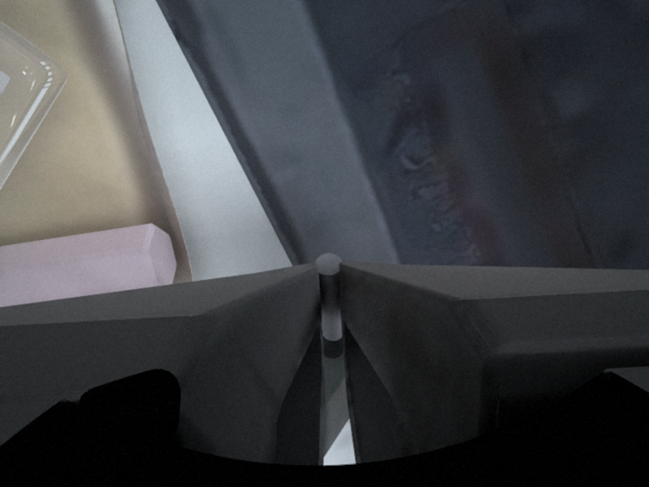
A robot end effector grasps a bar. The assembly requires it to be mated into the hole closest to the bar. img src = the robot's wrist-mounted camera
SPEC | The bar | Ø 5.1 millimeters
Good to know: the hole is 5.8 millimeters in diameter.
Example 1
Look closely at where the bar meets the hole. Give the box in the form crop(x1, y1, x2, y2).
crop(270, 250, 400, 380)
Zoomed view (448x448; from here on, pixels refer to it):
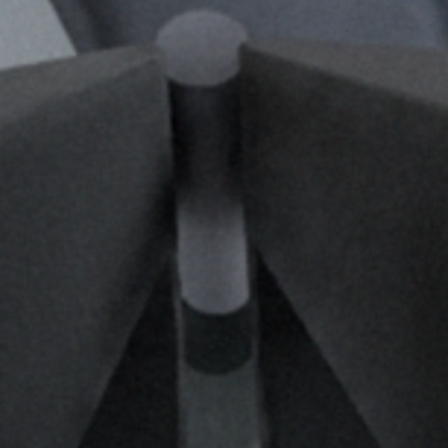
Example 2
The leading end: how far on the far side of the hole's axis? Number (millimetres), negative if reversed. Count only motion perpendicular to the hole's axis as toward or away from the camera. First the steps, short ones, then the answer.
Leading end at [216, 279], hole at [216, 335]
Gap along the axis ≈ 4.8 mm
Pushed straight in, it lands at [219, 311]
Its miss has a component of 23.3 px away from the camera
Scale that way ≈ 13.6 px/mm
Offset = 23.3 / 13.6 = 1.7 mm
=> +1.7
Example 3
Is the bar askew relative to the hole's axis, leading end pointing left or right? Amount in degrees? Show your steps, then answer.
Leading end at [216, 279]
20 mm back along its center line: [205, 114]
If it were straight, that would be at [201, 118]
The difference has a component of 4.6 px right
At about 17.71 px/mm, that's 4.6 / 17.71 = 0.3 mm
Its rear end leans asin(0.3 / 20) = 1° that way, so its leading end points left
=> Left, 1°
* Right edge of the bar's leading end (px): [256, 275]
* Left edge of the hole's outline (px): [173, 339]
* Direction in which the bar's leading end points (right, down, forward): [0.05, 0.61, 0.79]
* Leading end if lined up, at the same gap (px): [213, 303]
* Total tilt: 1°
